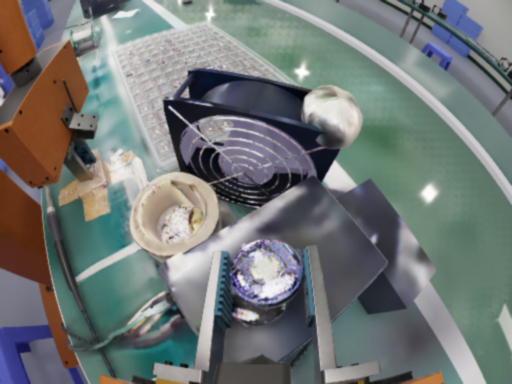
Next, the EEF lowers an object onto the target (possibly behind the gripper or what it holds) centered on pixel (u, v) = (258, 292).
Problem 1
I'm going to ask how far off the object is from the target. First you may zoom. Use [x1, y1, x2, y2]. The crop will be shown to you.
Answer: [170, 220, 300, 350]
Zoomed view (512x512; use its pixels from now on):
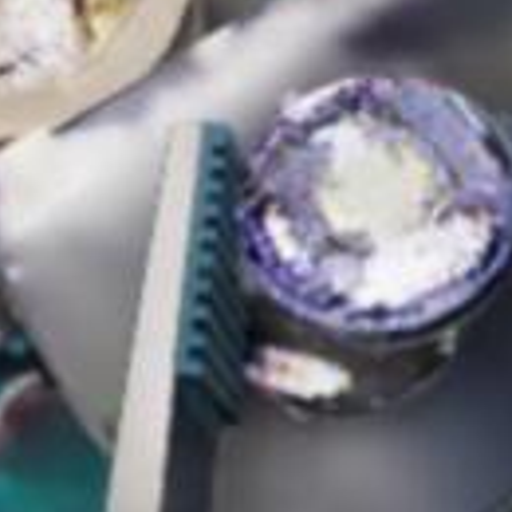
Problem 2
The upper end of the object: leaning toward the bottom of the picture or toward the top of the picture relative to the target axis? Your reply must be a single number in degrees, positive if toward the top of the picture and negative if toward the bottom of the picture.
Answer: 11
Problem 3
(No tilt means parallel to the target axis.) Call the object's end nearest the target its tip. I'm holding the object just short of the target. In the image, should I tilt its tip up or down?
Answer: Up
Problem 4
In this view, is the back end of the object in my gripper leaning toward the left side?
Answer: Yes
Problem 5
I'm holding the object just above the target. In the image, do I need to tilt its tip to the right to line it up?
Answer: No
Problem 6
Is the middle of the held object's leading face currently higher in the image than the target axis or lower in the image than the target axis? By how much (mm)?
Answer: Higher, 10 mm
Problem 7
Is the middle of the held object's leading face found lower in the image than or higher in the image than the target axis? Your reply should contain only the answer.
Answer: Higher
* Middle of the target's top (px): [346, 283]
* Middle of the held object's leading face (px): [382, 217]
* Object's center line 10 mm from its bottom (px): [377, 194]
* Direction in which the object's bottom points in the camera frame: [0.12, 0.65, 0.75]
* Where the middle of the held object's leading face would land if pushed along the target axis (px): [376, 225]
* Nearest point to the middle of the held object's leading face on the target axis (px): [351, 278]
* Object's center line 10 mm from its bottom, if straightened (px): [391, 205]
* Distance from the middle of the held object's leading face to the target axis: 11 mm
